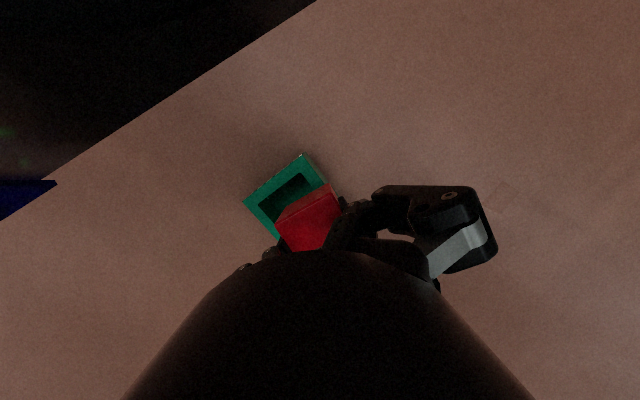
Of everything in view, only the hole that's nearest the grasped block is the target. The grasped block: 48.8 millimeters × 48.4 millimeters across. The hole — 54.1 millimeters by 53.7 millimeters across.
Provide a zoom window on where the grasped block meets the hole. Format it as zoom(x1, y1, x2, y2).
zoom(180, 60, 420, 300)
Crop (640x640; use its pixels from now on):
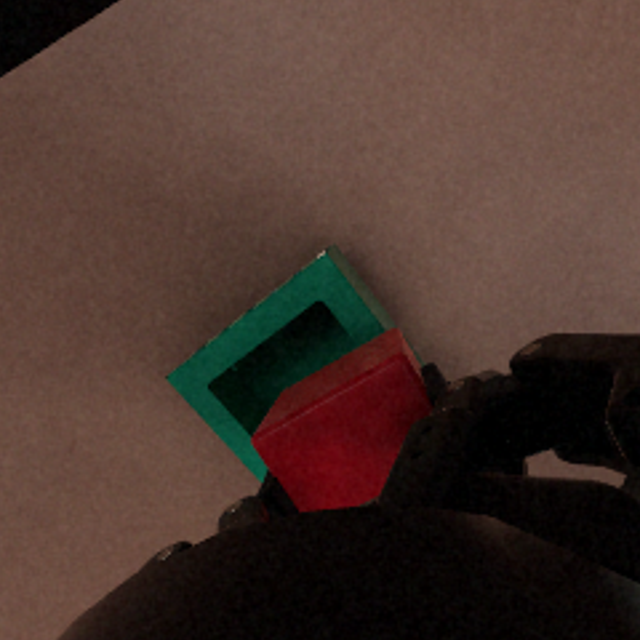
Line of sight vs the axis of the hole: 23°
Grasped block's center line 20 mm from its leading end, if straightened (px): (370, 439)
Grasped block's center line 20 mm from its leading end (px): (370, 433)
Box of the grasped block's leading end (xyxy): [279, 325, 461, 498]
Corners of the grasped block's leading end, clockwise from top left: (279, 392), (396, 325), (461, 437), (348, 498)
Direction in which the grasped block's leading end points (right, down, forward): [0.01, -0.23, 0.97]

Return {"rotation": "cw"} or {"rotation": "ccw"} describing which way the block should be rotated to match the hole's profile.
{"rotation": "ccw"}

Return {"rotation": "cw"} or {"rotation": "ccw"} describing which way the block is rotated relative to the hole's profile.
{"rotation": "cw"}

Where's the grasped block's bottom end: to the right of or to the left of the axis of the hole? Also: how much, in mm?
23.6 mm right

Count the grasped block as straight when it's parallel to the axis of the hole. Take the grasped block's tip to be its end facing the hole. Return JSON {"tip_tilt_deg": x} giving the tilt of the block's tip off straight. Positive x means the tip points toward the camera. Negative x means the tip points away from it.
{"tip_tilt_deg": -5}
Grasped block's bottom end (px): (371, 415)

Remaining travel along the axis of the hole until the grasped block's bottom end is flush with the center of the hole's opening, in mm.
Hard to tell at this size: about 0 to 12 mm. A closer look would settle it.
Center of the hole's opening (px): (308, 399)
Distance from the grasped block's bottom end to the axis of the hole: 23.6 mm
